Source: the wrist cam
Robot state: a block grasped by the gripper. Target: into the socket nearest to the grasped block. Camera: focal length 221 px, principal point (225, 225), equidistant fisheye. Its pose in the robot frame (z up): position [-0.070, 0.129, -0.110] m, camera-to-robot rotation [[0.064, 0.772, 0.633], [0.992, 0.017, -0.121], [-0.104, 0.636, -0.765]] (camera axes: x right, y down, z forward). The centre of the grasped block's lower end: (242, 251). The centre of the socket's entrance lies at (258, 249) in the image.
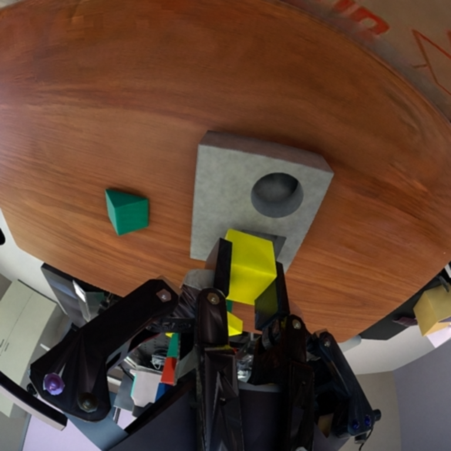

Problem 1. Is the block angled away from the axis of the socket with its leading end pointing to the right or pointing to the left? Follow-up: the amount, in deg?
2 degrees left

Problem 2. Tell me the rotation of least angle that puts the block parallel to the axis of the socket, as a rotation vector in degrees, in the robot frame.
[2, 6, 0]

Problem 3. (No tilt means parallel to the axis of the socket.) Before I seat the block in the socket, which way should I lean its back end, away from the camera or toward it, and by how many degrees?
Away from the camera, by 6 degrees.

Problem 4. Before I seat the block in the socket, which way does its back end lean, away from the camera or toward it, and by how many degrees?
Toward the camera, by 6 degrees.

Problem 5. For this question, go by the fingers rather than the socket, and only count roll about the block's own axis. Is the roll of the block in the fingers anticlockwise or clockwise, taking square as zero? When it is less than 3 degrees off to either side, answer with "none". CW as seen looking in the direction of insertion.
anticlockwise

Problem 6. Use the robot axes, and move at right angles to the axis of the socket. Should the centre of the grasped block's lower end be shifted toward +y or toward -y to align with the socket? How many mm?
10 mm +y

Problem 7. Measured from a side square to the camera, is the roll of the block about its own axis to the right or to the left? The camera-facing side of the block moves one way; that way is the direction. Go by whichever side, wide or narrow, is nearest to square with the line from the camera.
right

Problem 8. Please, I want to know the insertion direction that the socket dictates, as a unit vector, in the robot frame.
[0.00, 0.00, -1.00]

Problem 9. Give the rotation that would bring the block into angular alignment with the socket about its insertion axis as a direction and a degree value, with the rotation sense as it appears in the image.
anticlockwise 9 deg

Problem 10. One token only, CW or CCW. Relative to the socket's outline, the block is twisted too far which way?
CW

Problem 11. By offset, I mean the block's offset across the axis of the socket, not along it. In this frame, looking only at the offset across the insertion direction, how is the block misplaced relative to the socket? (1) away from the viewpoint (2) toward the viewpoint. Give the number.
2

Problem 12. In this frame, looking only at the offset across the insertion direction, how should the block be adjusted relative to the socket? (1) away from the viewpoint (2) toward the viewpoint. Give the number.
1

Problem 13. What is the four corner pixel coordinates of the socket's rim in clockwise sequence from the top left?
(241, 228), (287, 237), (273, 266), (233, 260)

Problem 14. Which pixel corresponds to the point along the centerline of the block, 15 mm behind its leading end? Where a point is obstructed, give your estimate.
(242, 267)

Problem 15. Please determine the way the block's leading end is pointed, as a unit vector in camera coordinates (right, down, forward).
[0.08, -0.55, 0.83]

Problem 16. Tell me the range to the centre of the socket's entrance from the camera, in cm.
14.9 cm

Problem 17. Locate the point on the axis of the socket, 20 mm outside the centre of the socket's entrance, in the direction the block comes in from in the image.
(258, 272)

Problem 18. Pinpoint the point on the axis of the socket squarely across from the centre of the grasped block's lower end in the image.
(258, 256)

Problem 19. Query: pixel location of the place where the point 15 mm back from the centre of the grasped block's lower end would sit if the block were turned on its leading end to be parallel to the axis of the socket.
(241, 269)

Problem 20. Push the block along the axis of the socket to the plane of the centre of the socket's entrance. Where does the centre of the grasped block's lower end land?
(243, 244)

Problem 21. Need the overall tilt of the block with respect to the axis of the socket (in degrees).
6
